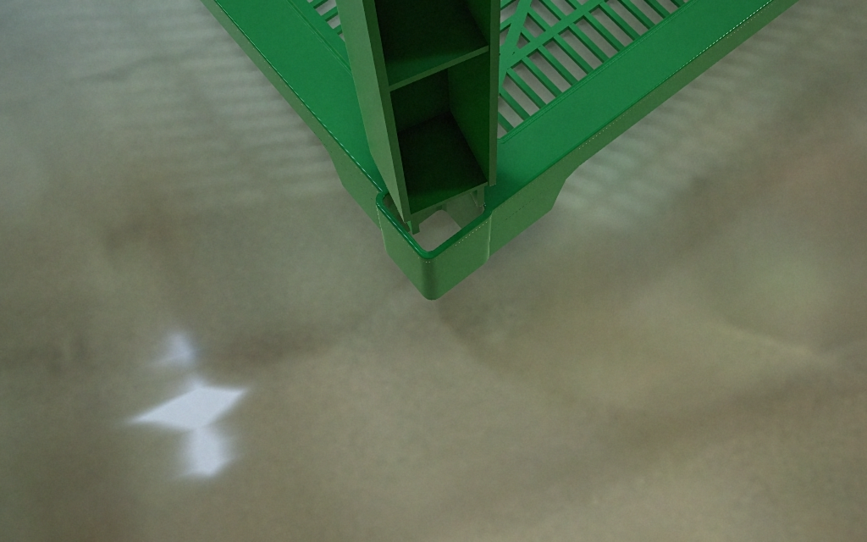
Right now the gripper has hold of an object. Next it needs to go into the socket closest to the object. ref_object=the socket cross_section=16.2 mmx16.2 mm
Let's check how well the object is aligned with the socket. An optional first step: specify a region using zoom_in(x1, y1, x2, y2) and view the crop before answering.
zoom_in(250, 30, 560, 340)
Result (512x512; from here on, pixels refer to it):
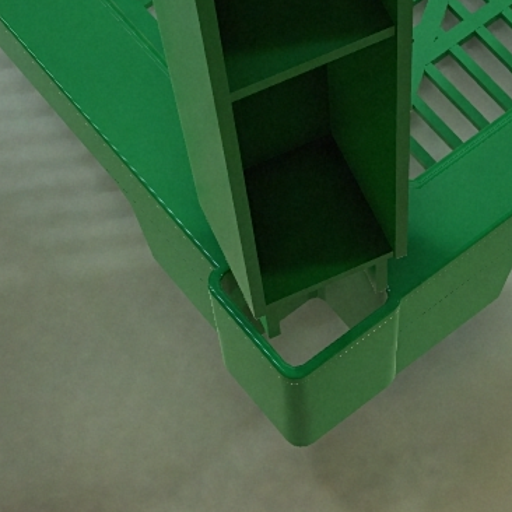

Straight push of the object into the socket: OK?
No. Turn the object 14.3 degrees anticlockwise, as seen from its back end. Then slide it straight in.

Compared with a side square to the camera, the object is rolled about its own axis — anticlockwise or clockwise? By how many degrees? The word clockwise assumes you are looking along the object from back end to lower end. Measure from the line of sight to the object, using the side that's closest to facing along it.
18.4 degrees anticlockwise
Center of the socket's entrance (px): [303, 287]
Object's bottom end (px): [302, 262]
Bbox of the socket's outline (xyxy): [214, 207, 394, 371]
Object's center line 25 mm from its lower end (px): [290, 161]
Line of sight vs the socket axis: 25.0 degrees
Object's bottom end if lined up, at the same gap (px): [302, 264]
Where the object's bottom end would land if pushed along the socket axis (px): [303, 285]
